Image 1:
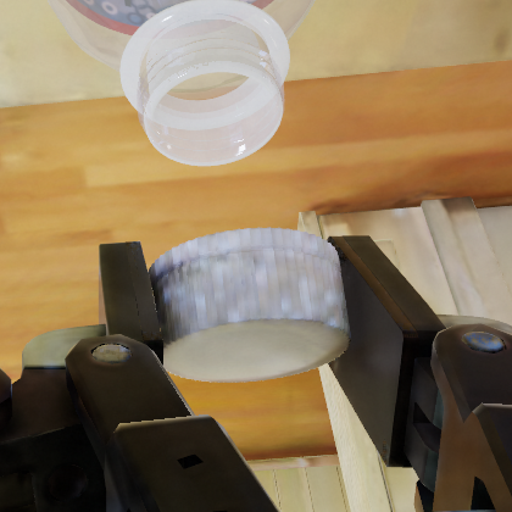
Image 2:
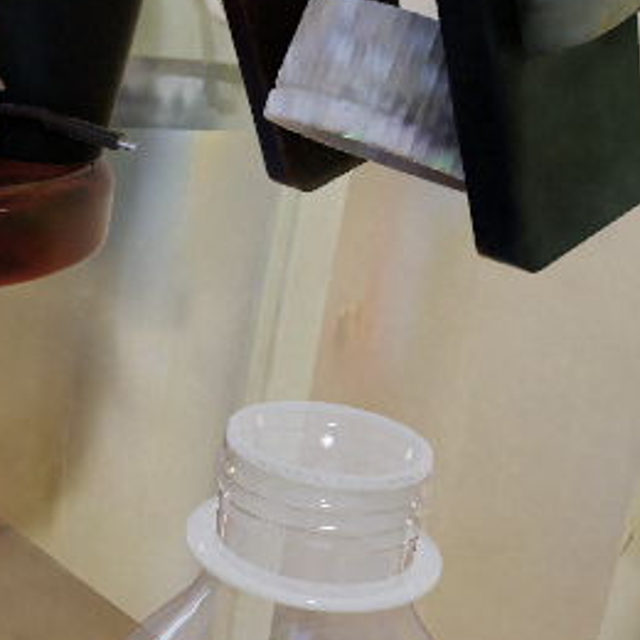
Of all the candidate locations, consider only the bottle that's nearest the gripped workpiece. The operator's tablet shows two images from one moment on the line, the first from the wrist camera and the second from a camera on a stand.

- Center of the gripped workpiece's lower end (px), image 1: [241, 268]
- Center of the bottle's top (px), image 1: [213, 119]
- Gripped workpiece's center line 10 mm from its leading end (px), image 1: [249, 326]
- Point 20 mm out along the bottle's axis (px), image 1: [227, 201]
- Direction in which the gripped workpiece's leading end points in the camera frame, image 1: [-0.04, -0.89, 0.46]
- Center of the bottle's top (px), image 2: [331, 437]
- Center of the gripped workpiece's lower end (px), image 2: [388, 160]
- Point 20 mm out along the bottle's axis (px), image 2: [361, 274]
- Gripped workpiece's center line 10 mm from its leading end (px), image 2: [419, 78]
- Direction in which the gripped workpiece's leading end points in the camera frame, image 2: [-0.35, 0.92, 0.16]
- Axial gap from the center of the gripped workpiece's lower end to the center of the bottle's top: 33.2 mm
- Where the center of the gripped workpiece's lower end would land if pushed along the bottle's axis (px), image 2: [336, 433]
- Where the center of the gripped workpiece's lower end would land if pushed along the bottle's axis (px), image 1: [216, 124]
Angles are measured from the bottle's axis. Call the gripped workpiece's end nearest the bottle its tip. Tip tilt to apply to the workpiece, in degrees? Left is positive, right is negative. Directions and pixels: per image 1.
+2°
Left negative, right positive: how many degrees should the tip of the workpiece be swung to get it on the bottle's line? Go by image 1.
-2°
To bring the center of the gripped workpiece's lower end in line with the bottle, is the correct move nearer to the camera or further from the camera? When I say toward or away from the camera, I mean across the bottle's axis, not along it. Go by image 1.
Nearer
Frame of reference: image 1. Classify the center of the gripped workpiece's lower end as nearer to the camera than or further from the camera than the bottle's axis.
Further
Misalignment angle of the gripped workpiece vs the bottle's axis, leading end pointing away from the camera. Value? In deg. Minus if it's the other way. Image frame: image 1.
-14
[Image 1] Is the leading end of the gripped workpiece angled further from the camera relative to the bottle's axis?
No
